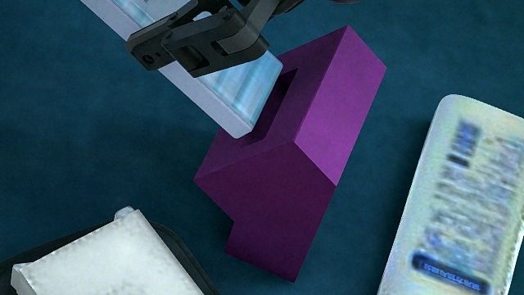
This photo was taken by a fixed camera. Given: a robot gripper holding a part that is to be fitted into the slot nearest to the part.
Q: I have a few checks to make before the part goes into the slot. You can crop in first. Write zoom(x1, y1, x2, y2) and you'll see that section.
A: zoom(120, 0, 350, 230)
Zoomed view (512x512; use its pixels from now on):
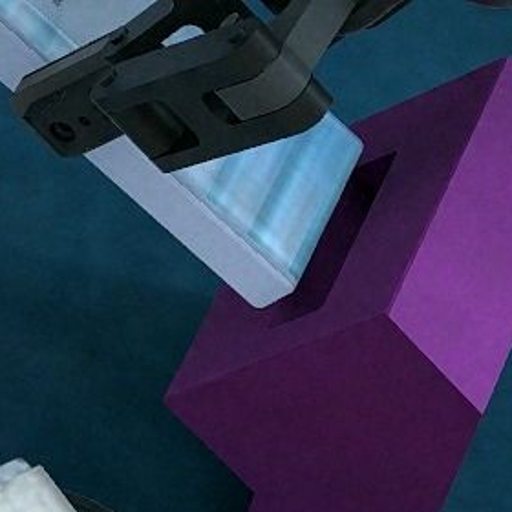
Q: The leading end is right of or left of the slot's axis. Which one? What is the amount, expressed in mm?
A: 2 mm left
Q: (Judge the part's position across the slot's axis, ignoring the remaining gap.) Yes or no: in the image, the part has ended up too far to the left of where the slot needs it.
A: Yes
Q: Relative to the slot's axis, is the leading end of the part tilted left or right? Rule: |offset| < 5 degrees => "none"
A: none
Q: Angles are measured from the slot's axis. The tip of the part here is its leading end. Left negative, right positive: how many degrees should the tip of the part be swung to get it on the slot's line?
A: -3°
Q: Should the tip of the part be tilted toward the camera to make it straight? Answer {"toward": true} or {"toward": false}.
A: {"toward": false}
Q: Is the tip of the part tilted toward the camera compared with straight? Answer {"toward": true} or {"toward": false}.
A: {"toward": true}
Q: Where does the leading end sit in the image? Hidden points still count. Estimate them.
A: (313, 227)
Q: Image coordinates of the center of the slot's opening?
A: (333, 238)
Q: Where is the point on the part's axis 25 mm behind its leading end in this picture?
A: (243, 162)
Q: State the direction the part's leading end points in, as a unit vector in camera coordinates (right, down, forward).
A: [0.69, 0.63, 0.34]
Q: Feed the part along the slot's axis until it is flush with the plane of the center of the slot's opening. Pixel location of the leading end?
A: (326, 241)
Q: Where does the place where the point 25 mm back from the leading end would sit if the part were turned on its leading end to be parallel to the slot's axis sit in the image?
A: (248, 160)
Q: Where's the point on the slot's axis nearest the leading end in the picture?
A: (320, 225)
